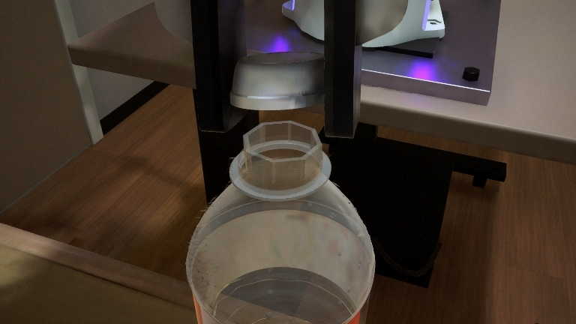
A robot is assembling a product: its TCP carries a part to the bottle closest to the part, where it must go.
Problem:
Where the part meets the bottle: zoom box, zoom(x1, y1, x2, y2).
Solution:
zoom(200, 30, 370, 200)
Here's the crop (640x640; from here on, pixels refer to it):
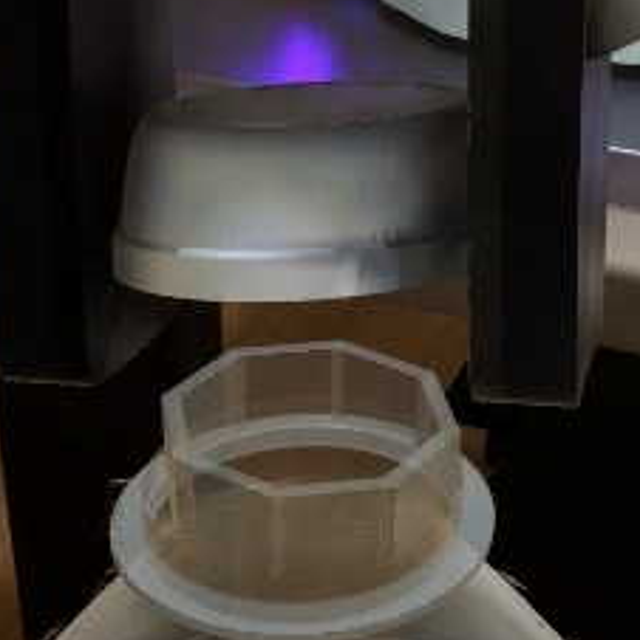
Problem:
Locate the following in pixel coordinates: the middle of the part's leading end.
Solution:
(310,263)
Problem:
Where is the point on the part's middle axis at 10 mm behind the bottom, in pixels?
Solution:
(308,128)
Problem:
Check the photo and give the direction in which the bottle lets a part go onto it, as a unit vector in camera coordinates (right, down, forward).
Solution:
[-0.01, 0.81, 0.58]
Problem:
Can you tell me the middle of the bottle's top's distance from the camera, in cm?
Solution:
14.4 cm
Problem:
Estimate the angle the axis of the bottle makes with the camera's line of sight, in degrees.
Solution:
57°
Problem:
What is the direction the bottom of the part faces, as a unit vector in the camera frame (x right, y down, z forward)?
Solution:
[0.02, 0.94, 0.34]
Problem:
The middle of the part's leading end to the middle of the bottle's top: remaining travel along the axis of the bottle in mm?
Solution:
14 mm
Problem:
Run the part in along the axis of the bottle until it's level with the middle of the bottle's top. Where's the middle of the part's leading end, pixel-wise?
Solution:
(310,415)
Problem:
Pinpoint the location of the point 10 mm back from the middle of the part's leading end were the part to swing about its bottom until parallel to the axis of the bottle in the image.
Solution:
(310,139)
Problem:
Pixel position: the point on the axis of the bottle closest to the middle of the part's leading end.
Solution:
(308,259)
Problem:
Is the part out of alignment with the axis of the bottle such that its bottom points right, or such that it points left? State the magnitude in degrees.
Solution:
right, 1°
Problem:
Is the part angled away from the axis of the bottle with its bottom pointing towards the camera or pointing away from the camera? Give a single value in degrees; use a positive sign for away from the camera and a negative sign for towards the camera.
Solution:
-16
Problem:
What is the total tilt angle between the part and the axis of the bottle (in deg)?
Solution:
16°
